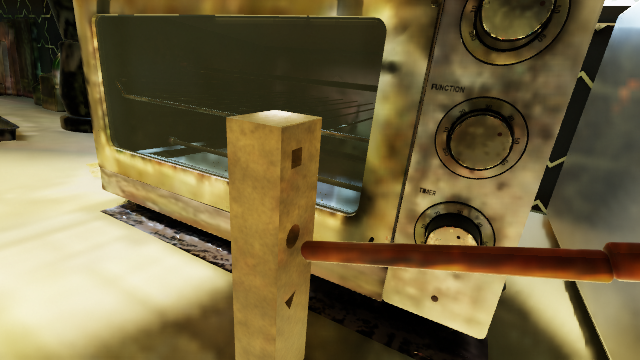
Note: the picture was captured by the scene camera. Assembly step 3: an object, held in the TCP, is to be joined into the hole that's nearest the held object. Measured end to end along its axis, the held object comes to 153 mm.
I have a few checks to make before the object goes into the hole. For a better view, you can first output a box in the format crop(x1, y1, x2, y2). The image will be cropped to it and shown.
crop(260, 180, 380, 300)
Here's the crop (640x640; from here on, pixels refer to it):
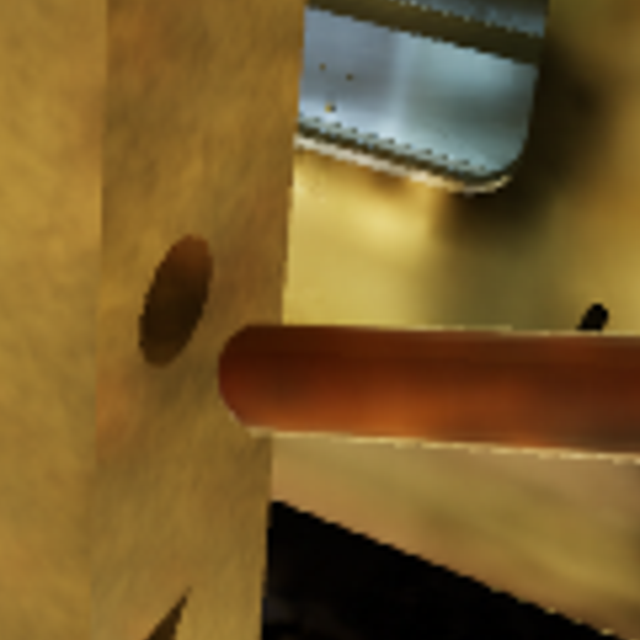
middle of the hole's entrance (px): (176, 300)
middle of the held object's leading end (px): (239, 374)
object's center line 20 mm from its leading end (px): (447, 383)
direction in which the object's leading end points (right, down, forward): [-0.85, 0.09, 0.51]
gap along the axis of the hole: 0.8 cm
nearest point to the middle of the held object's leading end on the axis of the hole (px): (258, 329)
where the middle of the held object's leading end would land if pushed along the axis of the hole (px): (157, 344)
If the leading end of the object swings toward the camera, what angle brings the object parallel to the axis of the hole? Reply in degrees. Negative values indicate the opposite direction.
12
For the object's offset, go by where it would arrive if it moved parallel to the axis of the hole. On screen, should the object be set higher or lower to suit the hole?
higher
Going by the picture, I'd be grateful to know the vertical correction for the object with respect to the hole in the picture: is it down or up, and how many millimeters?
Up, 4 mm
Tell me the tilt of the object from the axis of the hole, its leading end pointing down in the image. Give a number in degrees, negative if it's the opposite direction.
14
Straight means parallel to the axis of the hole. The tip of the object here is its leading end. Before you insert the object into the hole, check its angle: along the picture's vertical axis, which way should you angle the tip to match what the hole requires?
Up
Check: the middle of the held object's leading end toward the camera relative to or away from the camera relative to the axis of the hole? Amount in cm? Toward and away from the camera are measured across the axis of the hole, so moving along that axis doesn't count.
toward, 0.1 cm
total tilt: 19 deg
